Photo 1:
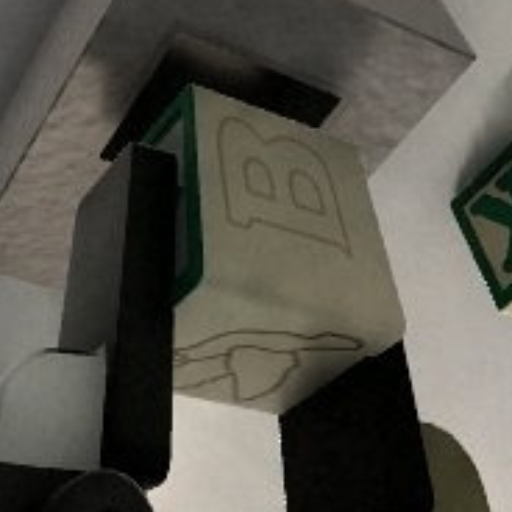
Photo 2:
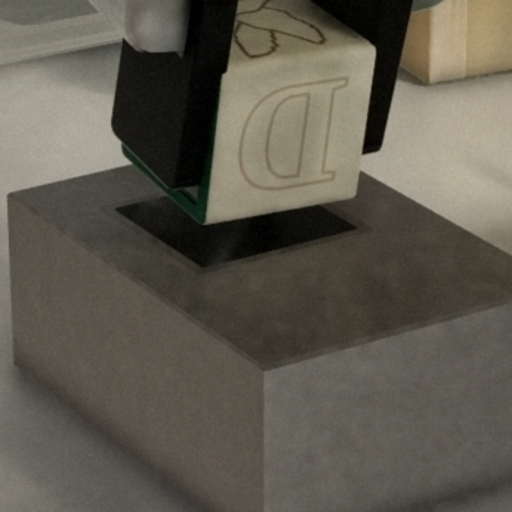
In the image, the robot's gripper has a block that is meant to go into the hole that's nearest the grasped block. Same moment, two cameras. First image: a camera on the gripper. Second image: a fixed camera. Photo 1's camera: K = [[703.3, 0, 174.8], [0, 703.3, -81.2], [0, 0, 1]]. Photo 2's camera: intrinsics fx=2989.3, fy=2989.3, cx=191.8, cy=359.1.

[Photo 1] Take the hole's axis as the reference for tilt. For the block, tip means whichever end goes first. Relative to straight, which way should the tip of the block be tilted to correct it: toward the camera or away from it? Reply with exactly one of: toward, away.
away
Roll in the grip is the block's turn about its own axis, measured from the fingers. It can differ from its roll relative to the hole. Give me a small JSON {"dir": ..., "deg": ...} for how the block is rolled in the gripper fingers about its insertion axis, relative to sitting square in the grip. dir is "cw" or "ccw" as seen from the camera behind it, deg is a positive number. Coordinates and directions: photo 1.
{"dir": "cw", "deg": 2}
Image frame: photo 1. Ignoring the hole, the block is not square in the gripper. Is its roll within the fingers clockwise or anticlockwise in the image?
Clockwise
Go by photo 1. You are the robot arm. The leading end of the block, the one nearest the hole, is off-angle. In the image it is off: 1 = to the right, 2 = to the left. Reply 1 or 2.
1
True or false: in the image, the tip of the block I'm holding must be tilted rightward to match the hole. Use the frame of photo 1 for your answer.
False
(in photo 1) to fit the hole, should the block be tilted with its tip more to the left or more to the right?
left
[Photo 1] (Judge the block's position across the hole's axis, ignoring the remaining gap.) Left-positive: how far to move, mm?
0.7 mm
